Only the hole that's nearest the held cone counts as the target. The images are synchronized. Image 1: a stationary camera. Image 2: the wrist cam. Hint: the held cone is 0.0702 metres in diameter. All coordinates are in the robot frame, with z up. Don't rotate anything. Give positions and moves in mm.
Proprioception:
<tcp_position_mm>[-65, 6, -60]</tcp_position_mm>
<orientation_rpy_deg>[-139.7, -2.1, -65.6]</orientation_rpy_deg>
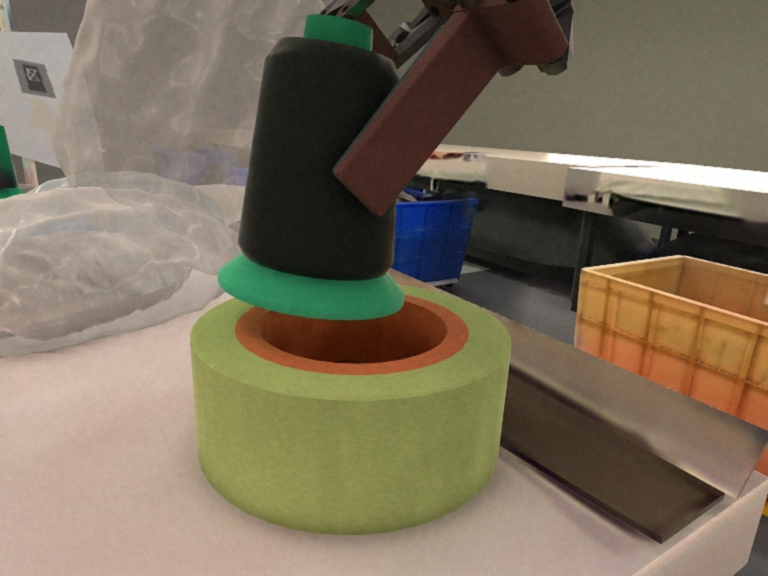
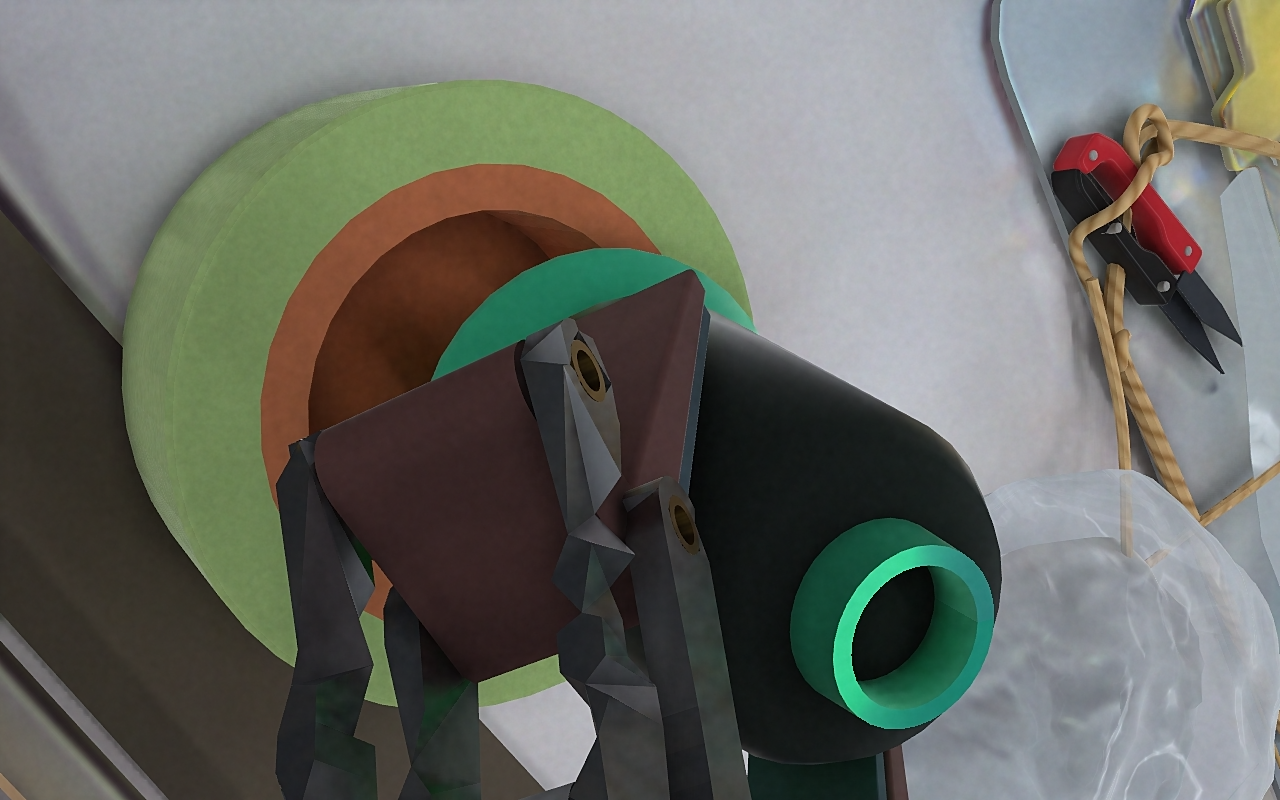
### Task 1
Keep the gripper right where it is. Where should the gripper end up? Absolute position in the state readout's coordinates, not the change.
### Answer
[-65, 6, -60]

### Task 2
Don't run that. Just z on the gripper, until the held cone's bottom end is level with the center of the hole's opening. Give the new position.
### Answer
[-65, 6, -72]

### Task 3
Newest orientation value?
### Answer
[-139.7, -2.1, -65.6]
